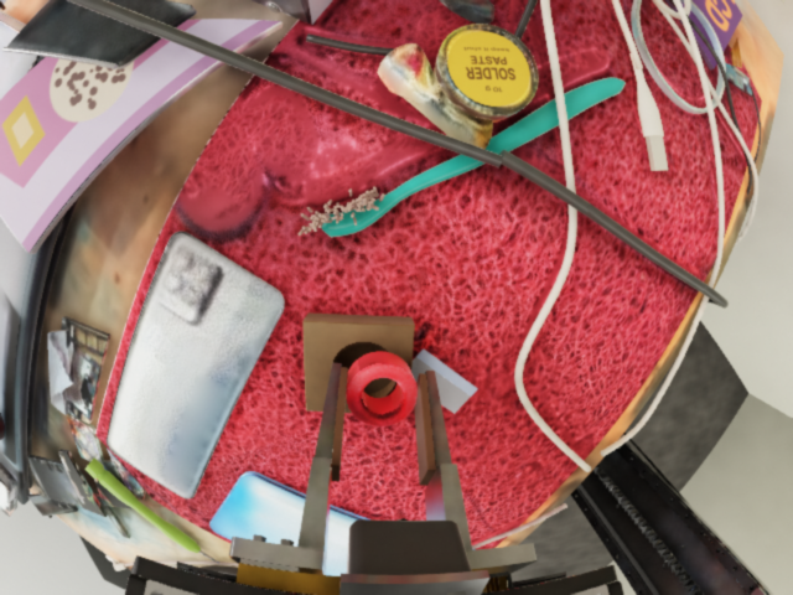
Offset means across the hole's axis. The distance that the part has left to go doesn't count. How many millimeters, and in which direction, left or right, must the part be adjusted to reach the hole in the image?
7.1 mm, left

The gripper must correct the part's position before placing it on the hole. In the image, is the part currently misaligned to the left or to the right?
To the right

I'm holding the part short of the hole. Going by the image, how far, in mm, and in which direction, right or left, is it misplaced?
7.1 mm, right

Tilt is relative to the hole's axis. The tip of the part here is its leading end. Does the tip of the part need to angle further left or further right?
Further right

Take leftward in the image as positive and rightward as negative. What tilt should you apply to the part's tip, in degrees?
-5°

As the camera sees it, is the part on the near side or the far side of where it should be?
the far side

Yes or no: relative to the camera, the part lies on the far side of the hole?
Yes
